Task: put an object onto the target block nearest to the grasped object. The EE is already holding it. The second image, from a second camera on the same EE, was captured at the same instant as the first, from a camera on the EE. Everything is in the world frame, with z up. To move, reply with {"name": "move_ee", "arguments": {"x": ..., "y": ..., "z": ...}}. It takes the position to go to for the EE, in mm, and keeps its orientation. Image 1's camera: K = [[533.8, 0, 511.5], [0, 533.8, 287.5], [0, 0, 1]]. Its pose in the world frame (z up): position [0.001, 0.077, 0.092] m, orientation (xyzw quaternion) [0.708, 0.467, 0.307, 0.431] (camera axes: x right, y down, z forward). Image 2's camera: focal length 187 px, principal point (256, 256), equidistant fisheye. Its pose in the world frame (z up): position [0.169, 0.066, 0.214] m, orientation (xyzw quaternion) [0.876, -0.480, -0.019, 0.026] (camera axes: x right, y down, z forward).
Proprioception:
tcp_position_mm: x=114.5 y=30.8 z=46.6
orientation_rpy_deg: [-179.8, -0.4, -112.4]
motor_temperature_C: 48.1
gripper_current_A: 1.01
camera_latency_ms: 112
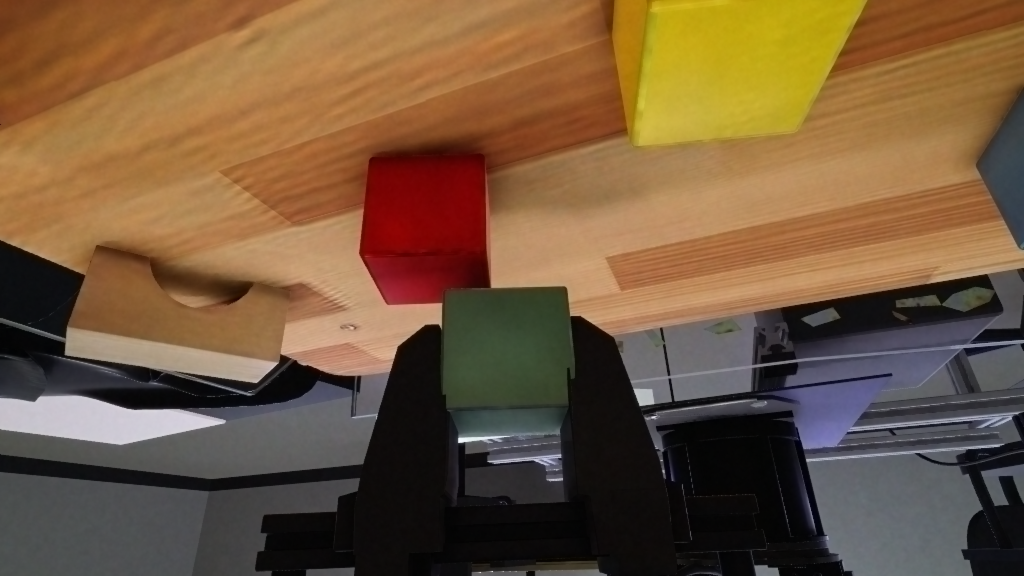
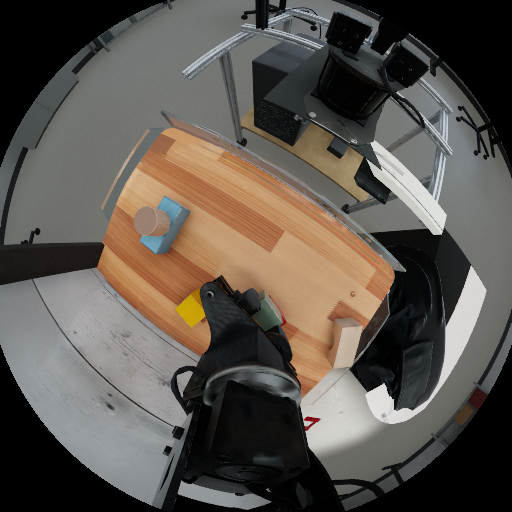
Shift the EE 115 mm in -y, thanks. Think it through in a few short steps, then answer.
Now at x=114.5 y=30.8 z=46.6
Move by x=0.0 y=-115.0 z=0.0
x: 114.5 + 0.0 = 114.5
y: 30.8 - 115.0 = -84.2
z: 46.6 + 0.0 = 46.6
=> {"name": "move_ee", "arguments": {"x": 114.5, "y": -84.2, "z": 46.6}}
